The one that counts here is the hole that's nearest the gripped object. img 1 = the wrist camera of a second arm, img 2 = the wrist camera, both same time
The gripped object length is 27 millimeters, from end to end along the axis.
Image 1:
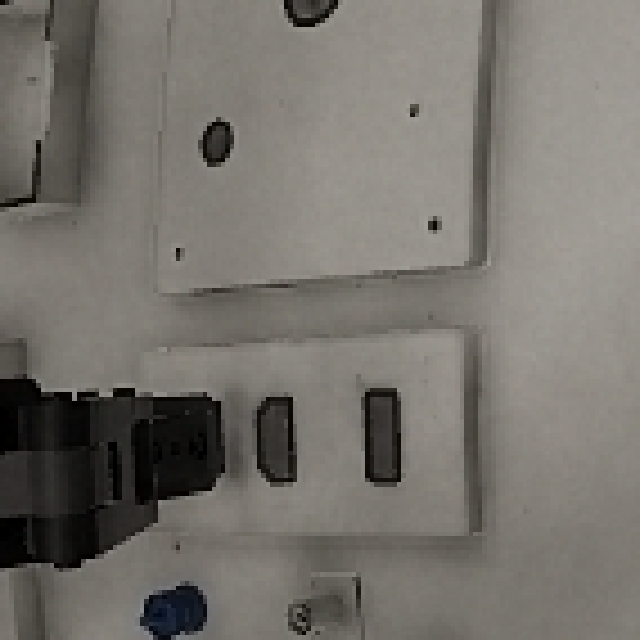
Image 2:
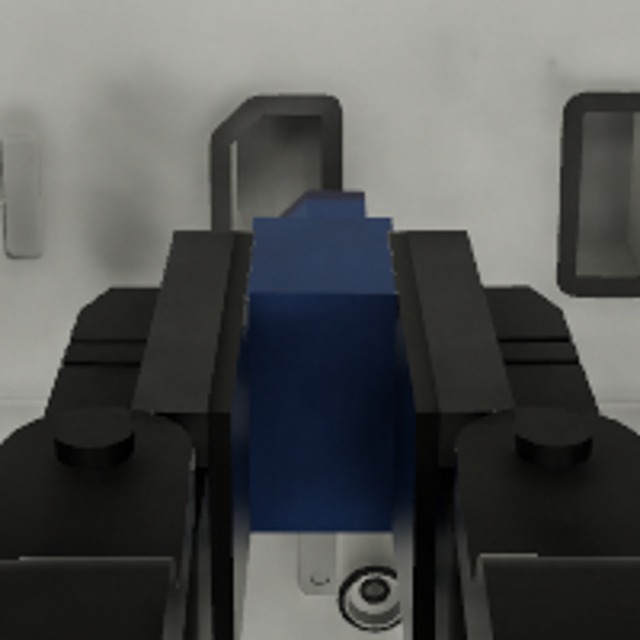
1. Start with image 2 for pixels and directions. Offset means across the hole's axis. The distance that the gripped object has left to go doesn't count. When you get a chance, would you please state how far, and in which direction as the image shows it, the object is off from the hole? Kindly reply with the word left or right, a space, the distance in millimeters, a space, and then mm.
right 4.8 mm
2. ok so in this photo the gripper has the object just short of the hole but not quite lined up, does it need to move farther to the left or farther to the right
farther to the left
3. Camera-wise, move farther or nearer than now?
Farther
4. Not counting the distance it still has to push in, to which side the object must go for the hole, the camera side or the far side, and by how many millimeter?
To the far side, 3.1 mm.
